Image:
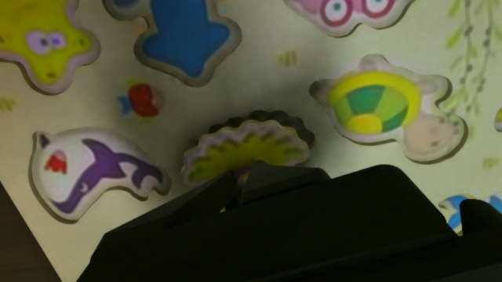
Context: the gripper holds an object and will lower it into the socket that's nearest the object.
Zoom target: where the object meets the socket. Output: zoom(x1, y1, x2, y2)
zoom(100, 20, 340, 260)
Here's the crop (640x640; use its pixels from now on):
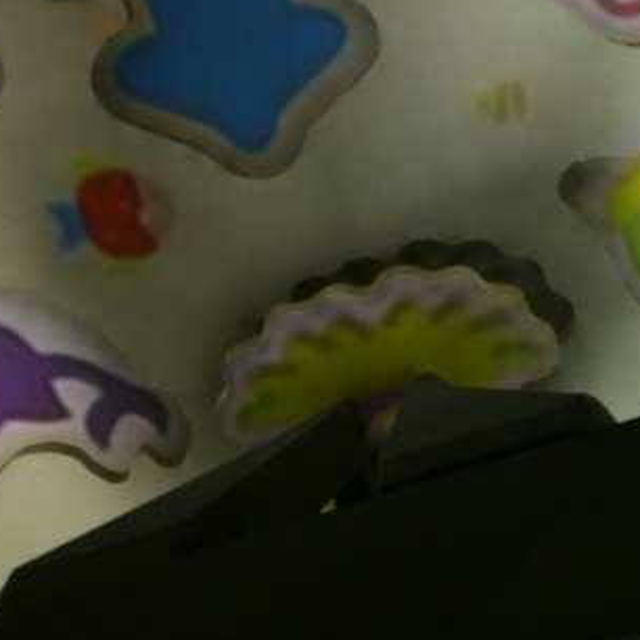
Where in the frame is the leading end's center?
(393, 405)
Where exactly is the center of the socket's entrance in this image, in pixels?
(414, 382)
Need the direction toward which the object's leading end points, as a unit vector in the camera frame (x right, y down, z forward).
[-0.06, -0.50, 0.86]
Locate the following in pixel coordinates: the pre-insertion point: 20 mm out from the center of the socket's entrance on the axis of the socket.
(420, 443)
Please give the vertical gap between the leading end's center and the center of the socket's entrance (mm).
7.0 mm
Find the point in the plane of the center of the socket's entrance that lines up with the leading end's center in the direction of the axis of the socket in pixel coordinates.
(392, 385)
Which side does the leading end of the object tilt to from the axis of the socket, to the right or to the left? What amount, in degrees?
left, 1 degree
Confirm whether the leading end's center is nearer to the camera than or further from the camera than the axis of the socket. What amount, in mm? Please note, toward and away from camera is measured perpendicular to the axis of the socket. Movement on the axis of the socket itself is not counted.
further, 0.4 mm
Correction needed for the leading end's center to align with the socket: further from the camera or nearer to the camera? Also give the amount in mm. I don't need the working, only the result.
nearer, 0.4 mm
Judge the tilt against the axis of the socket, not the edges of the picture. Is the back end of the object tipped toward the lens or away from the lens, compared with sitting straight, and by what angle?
Away from the lens, 4°
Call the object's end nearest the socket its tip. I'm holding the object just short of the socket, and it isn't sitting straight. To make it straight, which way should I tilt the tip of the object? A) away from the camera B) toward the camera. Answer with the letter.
A
